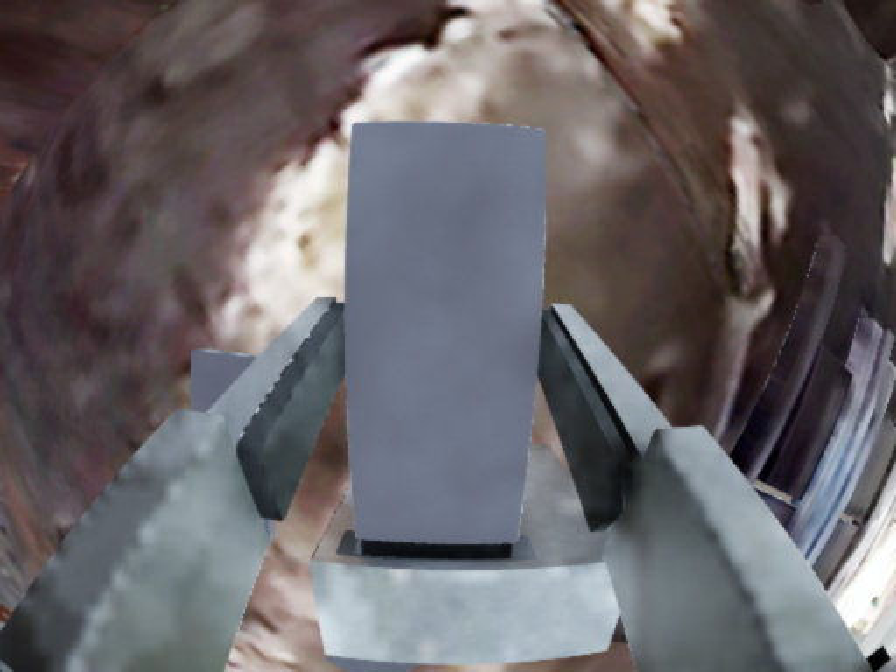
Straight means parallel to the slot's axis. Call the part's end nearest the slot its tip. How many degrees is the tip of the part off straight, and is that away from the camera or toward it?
6°, away from the camera
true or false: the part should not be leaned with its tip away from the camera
true
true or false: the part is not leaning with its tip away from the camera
false
